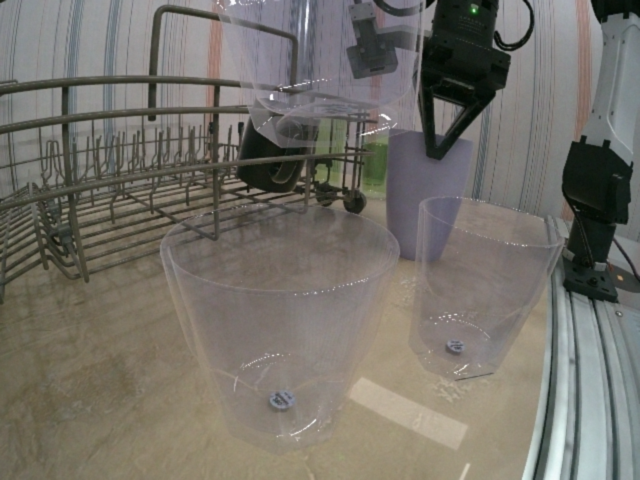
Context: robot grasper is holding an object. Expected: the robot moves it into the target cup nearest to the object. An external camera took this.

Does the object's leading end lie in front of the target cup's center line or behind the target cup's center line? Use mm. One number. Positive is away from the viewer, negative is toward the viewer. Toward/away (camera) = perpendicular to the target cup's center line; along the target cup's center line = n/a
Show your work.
Lower end at (337,117), target cup at (279,232)
Gap along the axis ≈ 40.5 mm
Pushed straight in, it lands at (331,215)
Its miss has a component of 18.8 px away from the viewer
Scale that way ≈ 0.82 px/mm
Offset = 18.8 / 0.82 = 22.9 mm
So: +22.9
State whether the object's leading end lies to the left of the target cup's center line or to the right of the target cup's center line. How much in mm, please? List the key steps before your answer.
Lower end at (337,117), target cup at (279,232)
Gap along the axis ≈ 40.5 mm
Pushed straight in, it lands at (331,215)
Its miss has a component of 50.1 px to the right
Scale that way ≈ 2.61 px/mm
Offset = 50.1 / 2.61 = 19.2 mm
So: 19.2 mm right
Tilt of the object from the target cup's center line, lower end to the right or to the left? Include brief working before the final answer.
Lower end at (337,117)
30 mm back along its center line: (329,42)
If it were straight, that would be at (341,44)
The difference has a component of 13.6 px to the left
At about 2.67 px/mm, that's 13.6 / 2.67 = 5.1 mm
Its upper end leans asin(5.1 / 30) = 10° that way, so its lower end points to the right
So: Right
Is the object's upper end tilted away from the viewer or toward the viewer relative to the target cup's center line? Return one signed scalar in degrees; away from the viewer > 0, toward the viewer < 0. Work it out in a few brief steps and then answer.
If it were straight, the object would be seen about 91° from end-on
It's seen about 72° from end-on
Its upper end leans 91 - 72 = 19° toward the viewer, so its lower end points away from the viewer
So: -19
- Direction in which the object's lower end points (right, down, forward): [0.11, 0.76, 0.63]
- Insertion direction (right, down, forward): [-0.05, 0.93, 0.36]
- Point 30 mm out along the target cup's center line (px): (281,145)
